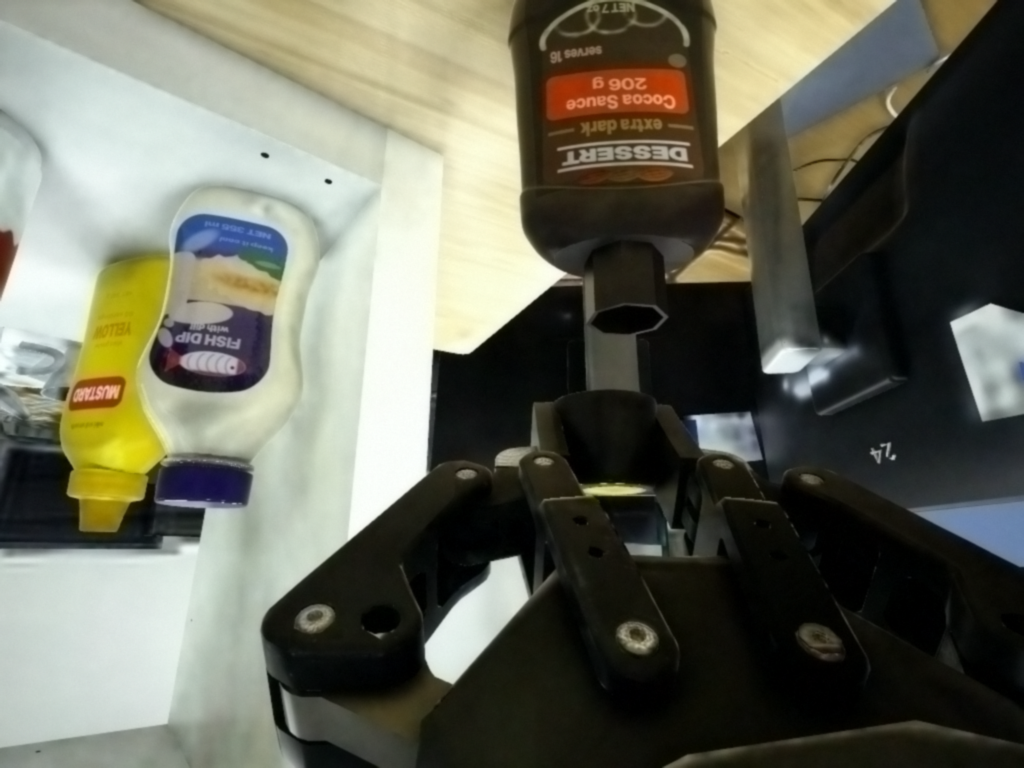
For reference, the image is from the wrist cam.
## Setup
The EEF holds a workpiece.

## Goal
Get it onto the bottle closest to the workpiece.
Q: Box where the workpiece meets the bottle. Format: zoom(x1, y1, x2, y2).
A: zoom(470, 270, 730, 530)
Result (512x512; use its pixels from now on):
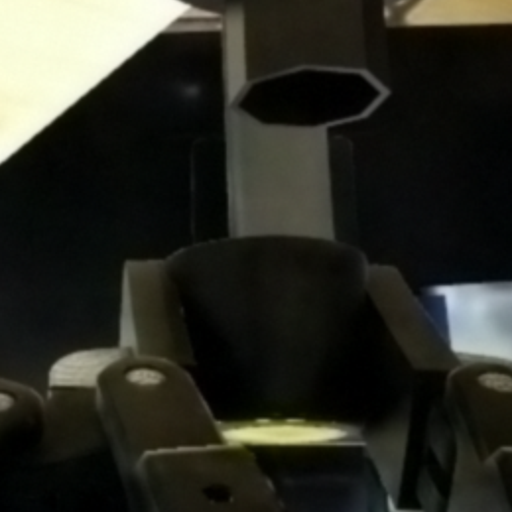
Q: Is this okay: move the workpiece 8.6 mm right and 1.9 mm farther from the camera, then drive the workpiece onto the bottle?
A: Yes. It's already straight, so go ahead.
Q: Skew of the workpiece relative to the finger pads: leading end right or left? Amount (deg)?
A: 0 degrees
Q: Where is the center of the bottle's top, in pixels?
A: (308,99)
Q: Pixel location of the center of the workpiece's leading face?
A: (262,265)
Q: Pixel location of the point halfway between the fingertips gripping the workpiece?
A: (253,320)
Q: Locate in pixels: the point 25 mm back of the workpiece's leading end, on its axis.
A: (269,424)
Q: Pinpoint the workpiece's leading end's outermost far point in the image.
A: (266,290)
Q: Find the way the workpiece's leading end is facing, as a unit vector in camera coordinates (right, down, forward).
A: [0.01, -0.95, 0.31]
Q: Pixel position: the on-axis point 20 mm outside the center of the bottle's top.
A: (315,213)
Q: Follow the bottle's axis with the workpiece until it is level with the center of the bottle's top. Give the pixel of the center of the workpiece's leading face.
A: (255,98)
